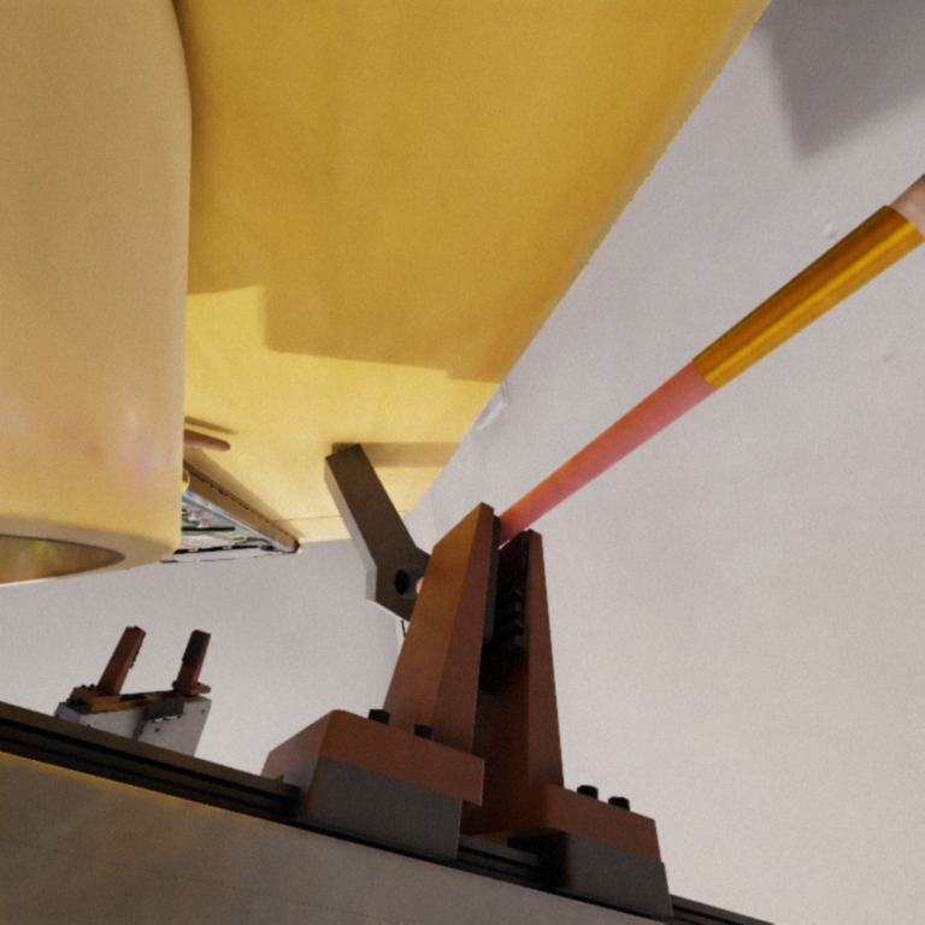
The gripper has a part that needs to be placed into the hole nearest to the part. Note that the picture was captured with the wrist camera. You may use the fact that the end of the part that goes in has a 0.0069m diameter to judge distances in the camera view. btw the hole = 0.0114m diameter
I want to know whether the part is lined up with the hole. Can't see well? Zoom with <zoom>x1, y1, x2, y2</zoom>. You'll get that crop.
<zoom>350, 530, 480, 660</zoom>
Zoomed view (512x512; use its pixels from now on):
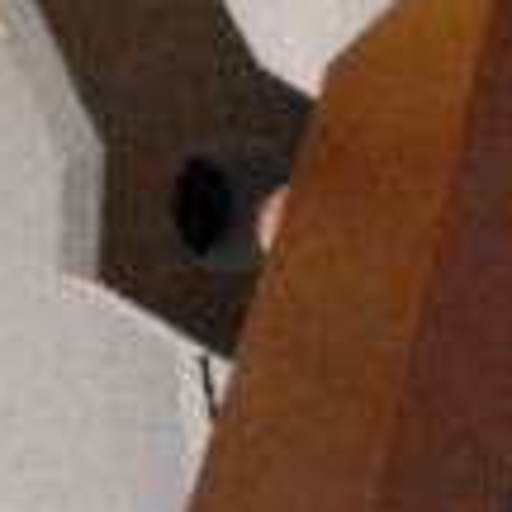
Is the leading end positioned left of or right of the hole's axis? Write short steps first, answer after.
Leading end at [281, 238], hole at [234, 203]
Gap along the axis ≈ 5.7 mm
Pushed straight in, it lands at [268, 237]
Its miss has a component of 35.8 px right
Scale that way ≈ 10.64 px/mm
Offset = 35.8 / 10.64 = 3.4 mm
Final answer: right
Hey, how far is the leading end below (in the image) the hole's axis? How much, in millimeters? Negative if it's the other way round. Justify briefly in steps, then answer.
Leading end at [281, 238], hole at [234, 203]
Gap along the axis ≈ 5.7 mm
Pushed straight in, it lands at [268, 237]
Its miss has a component of 34.7 px down in the image
Scale that way ≈ 11.21 px/mm
Offset = 34.7 / 11.21 = 3.1 mm
Final answer: 3.1
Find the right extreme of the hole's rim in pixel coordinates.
[295, 203]
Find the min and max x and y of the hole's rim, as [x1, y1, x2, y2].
[172, 140, 294, 267]
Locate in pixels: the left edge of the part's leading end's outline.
[251, 234]
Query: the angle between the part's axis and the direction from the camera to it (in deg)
35 deg
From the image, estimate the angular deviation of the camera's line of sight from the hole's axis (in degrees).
11 deg
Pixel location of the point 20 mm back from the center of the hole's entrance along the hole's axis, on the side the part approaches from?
[279, 199]
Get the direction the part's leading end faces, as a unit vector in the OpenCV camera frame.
[-0.54, 0.55, 0.64]
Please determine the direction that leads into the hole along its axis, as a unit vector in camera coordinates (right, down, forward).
[-0.30, 0.26, 0.92]
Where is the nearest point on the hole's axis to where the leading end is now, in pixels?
[245, 202]
